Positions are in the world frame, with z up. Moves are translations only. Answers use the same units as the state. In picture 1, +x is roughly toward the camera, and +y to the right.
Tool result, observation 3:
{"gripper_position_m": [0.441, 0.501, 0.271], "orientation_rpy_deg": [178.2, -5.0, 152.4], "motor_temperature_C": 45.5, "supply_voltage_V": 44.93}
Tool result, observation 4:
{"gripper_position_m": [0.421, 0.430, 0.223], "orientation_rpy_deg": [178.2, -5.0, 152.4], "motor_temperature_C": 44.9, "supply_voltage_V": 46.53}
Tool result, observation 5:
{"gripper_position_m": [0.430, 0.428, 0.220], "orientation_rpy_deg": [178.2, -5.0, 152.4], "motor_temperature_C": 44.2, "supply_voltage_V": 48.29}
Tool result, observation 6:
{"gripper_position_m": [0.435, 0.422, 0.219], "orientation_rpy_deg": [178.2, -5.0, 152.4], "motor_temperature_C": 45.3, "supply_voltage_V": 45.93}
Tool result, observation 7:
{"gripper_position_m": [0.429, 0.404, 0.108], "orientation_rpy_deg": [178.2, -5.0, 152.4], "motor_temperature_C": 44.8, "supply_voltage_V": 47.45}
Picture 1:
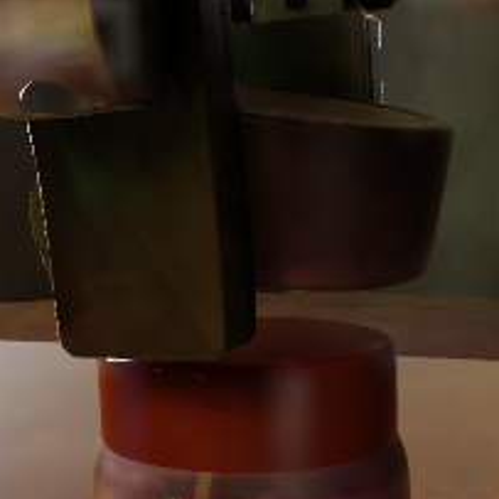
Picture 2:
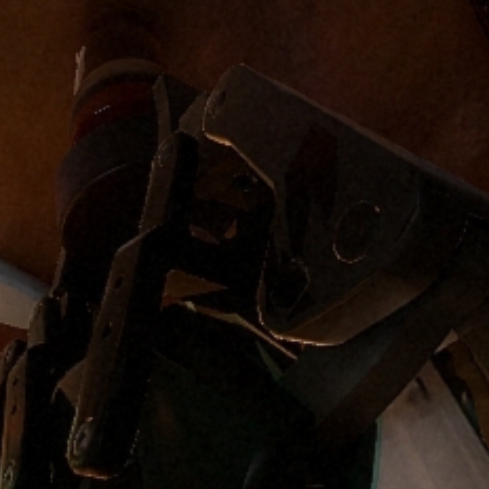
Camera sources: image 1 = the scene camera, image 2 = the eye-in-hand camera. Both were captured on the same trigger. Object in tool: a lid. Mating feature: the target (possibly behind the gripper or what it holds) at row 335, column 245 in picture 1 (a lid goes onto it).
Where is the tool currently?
[0.429, 0.404, 0.108]
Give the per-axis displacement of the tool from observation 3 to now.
[-0.012, -0.097, -0.163]
